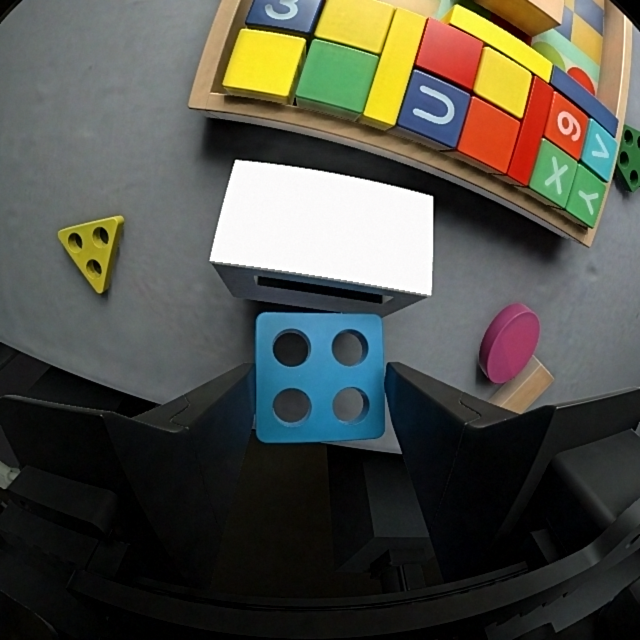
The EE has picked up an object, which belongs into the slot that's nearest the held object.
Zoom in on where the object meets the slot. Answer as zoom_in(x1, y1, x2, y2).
zoom_in(230, 190, 460, 420)
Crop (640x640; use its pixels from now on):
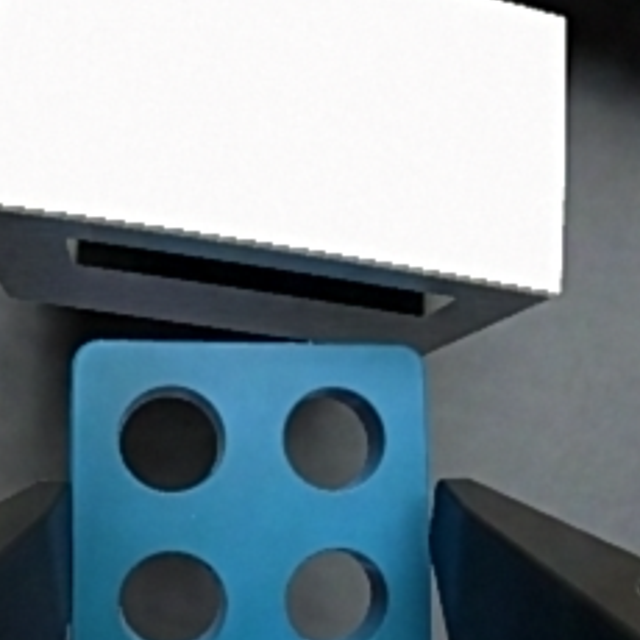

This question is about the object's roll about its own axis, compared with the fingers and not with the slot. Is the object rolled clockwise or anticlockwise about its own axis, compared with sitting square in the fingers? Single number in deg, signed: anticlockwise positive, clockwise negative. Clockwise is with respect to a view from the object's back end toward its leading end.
-6

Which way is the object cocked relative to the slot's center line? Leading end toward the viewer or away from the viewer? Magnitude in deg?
away, 2°

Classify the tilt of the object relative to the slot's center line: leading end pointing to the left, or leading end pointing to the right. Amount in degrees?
left, 8°

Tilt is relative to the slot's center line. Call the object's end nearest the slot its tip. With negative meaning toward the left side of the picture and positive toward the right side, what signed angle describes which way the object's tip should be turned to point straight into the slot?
+8°

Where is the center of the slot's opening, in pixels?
(258, 279)

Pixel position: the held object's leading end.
(248, 348)

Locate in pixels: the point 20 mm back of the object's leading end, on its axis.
(250, 505)

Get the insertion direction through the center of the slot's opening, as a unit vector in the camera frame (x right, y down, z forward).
[0.12, -0.98, 0.15]

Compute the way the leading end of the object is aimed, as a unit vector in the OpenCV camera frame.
[-0.01, -0.98, 0.18]

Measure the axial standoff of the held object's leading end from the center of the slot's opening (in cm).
0.91 cm

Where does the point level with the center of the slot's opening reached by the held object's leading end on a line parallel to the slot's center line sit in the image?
(257, 279)
